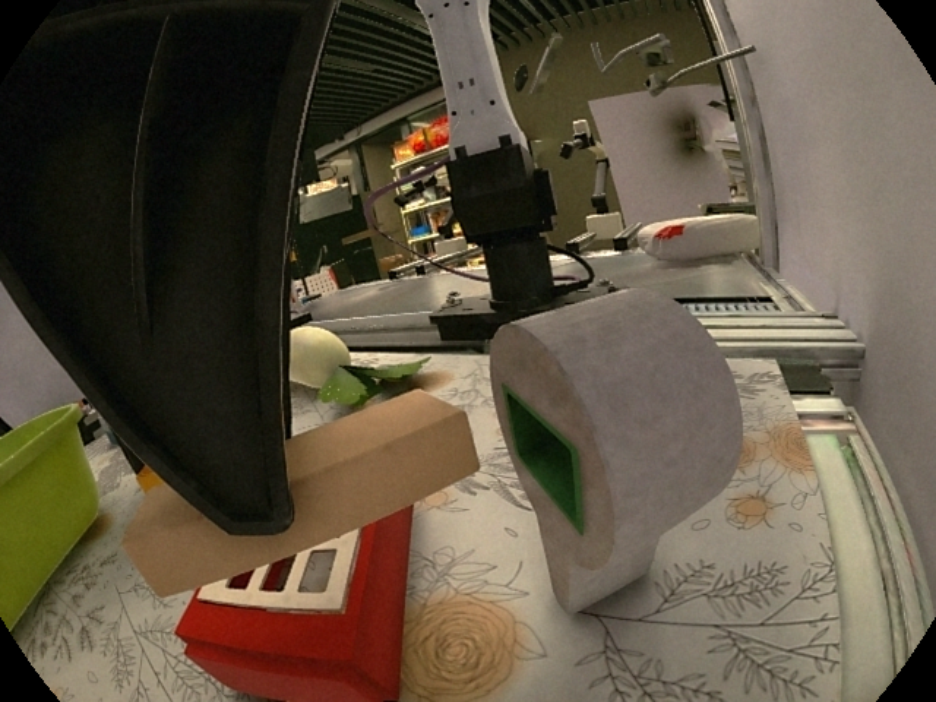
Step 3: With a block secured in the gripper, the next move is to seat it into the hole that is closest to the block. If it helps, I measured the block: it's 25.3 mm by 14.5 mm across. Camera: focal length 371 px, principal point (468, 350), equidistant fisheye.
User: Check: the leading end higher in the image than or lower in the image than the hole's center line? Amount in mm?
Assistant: 13.0 mm higher
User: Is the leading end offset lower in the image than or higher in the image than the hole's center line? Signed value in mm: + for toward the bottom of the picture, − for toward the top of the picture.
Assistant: -13.0
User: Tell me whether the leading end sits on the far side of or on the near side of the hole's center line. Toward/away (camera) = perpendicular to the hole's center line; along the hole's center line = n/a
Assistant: far side
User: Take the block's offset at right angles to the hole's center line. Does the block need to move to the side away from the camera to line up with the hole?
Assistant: No
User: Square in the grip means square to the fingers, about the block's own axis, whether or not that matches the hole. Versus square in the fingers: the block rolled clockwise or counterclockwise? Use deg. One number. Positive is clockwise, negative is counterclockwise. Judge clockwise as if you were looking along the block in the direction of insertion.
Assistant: 4
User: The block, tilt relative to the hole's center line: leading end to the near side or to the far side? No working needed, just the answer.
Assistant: far side
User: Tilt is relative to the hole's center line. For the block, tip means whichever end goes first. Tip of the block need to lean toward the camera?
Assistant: Yes
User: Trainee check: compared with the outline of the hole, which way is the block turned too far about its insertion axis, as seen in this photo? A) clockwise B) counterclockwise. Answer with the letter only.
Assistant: B
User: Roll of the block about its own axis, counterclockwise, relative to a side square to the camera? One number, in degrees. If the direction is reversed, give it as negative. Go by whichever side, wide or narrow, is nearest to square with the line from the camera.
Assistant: -25
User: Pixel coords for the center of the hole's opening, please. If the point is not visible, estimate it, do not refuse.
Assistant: (539, 453)
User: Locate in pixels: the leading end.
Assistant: (448, 425)
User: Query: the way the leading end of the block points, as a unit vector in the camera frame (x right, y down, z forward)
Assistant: [0.84, -0.31, 0.45]
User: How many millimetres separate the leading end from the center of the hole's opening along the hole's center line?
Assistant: 15.6 mm
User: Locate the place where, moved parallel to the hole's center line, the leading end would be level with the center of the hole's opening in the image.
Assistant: (509, 404)
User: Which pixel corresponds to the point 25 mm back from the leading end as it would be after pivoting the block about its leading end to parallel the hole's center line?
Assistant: (346, 457)
